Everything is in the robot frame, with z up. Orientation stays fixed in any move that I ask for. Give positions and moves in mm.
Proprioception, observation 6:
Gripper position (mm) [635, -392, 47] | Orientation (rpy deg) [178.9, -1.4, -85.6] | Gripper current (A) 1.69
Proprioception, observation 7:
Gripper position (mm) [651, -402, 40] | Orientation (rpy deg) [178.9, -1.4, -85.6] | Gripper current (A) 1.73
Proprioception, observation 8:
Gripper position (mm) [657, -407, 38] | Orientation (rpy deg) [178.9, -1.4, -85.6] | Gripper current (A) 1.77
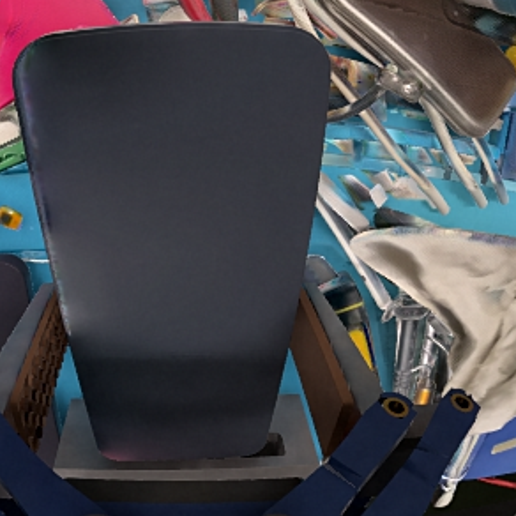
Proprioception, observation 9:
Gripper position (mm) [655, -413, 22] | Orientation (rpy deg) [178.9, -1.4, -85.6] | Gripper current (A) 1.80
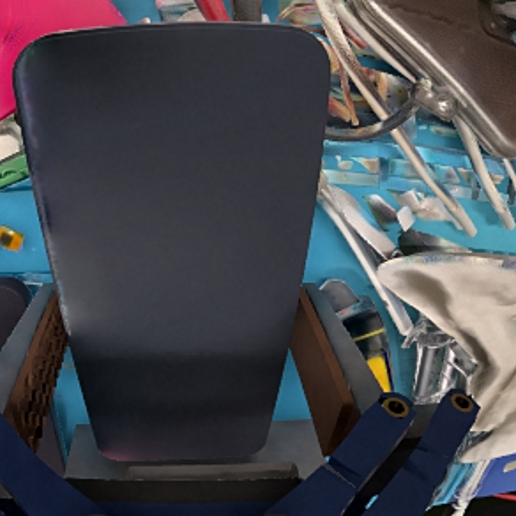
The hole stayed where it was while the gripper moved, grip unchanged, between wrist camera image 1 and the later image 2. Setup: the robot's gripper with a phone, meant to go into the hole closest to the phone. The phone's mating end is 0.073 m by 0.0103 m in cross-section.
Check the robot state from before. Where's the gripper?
[655, -413, 22]

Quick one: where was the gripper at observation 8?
[657, -407, 38]

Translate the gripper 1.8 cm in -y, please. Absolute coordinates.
[655, -431, 22]

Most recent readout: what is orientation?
[178.9, -1.4, -85.6]
